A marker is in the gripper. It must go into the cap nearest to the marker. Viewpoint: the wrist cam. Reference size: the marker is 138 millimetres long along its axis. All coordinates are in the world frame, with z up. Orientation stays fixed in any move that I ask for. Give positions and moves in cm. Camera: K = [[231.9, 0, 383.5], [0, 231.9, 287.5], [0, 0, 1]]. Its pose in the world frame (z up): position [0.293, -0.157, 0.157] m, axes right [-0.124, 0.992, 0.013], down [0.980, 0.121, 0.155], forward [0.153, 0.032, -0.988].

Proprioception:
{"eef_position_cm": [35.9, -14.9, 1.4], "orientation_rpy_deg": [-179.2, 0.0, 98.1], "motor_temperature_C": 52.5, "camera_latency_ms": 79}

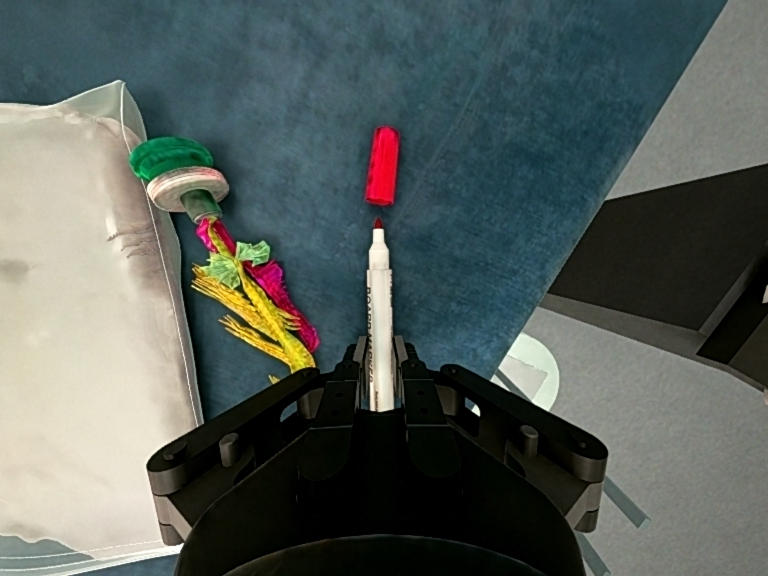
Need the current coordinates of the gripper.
[35.9, -14.9, 1.4]
